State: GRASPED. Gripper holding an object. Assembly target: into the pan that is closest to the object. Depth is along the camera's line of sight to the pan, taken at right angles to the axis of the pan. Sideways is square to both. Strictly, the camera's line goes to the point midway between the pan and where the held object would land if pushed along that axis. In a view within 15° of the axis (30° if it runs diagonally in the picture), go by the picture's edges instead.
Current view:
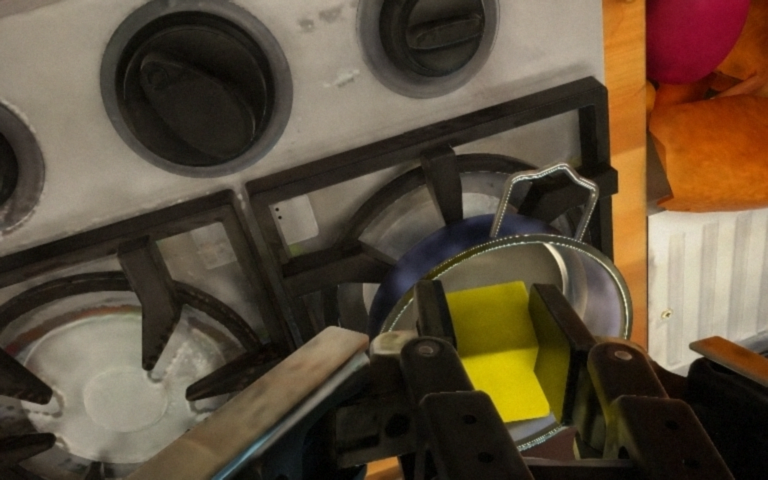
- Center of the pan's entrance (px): [505, 359]
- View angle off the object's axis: 43°
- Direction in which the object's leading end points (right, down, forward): [-0.01, -0.57, 0.82]
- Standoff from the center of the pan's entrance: 9.1 mm
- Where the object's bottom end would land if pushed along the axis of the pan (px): [470, 306]
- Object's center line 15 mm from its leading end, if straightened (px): [499, 351]
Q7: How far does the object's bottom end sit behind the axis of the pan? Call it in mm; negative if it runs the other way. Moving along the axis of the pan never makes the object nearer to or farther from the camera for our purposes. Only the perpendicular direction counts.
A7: -29.3
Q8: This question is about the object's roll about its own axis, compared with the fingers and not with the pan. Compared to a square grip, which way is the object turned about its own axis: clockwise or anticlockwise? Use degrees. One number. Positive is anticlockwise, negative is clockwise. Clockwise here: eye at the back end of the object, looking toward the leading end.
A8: 14
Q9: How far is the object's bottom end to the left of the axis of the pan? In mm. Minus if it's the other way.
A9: 0.5
